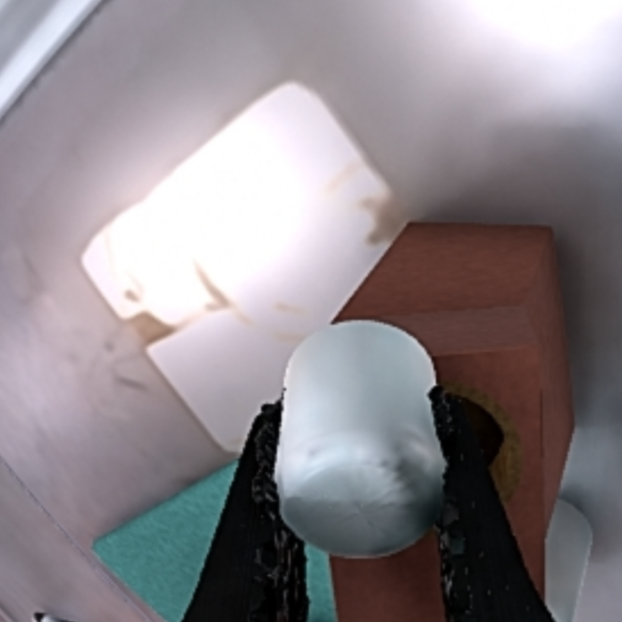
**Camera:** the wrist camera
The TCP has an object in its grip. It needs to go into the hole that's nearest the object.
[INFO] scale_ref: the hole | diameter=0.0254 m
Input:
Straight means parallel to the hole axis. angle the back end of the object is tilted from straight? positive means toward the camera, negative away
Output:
-18°
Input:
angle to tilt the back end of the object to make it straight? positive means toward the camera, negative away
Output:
+18°
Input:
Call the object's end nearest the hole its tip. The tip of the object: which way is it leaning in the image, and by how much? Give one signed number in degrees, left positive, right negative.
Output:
10°
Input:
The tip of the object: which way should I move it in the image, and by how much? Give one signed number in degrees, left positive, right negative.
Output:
-10°
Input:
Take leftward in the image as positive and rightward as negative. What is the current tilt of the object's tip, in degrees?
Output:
10°
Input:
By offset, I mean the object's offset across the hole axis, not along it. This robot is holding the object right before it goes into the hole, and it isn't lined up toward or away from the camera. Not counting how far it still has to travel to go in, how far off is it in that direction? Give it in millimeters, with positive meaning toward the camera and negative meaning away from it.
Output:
+14 mm
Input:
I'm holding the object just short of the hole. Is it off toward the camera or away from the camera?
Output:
It's off toward the camera.
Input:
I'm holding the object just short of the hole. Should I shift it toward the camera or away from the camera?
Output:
I should shift it away from the camera.
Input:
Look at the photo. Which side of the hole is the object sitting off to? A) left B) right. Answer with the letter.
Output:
A
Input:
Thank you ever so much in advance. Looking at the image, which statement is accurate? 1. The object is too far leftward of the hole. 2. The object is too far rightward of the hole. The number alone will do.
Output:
1
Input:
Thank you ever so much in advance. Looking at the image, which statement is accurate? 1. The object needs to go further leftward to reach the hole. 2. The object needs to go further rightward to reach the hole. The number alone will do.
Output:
2
